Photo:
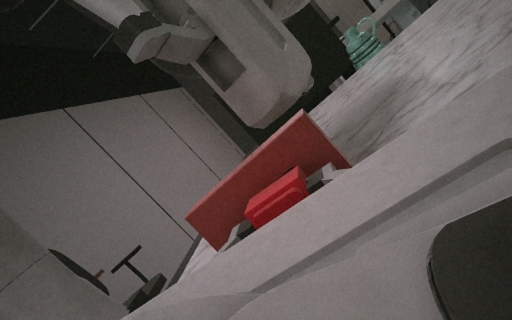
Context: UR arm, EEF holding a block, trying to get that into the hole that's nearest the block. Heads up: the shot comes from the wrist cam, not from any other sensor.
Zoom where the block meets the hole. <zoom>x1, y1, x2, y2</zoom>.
<zoom>190, 130, 370, 310</zoom>
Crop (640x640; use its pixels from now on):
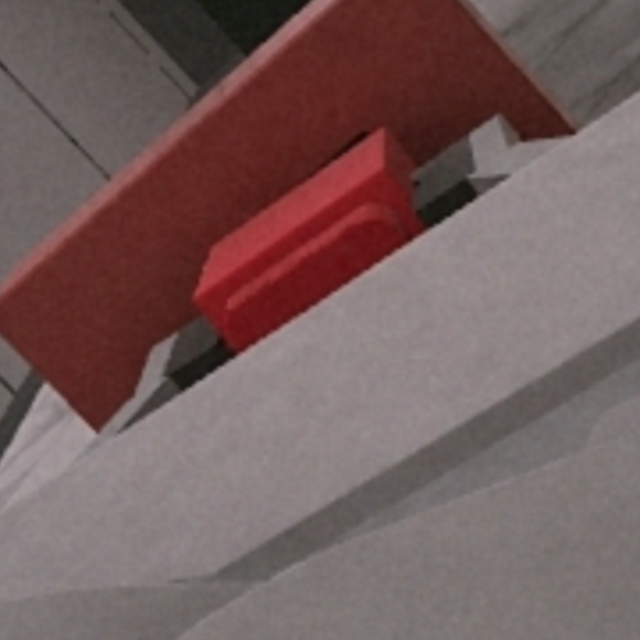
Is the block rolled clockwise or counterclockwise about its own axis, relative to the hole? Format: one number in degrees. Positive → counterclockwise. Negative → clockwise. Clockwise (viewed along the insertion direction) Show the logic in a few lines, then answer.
Across its leading end, its midline runs from [276, 328] to [451, 211]
Matched to the hole, that would run from [282, 334] to [445, 204]
So it's rolled about 5° clockwise
So: -5
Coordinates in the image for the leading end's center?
[361, 270]
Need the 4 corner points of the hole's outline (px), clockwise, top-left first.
[200, 267], [364, 129], [513, 290], [346, 418]
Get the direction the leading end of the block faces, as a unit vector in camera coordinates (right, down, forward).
[0.12, -0.26, 0.96]
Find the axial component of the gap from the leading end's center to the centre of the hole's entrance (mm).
0.7
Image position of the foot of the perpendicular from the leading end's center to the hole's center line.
[355, 280]
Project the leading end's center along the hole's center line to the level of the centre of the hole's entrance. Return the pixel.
[361, 269]
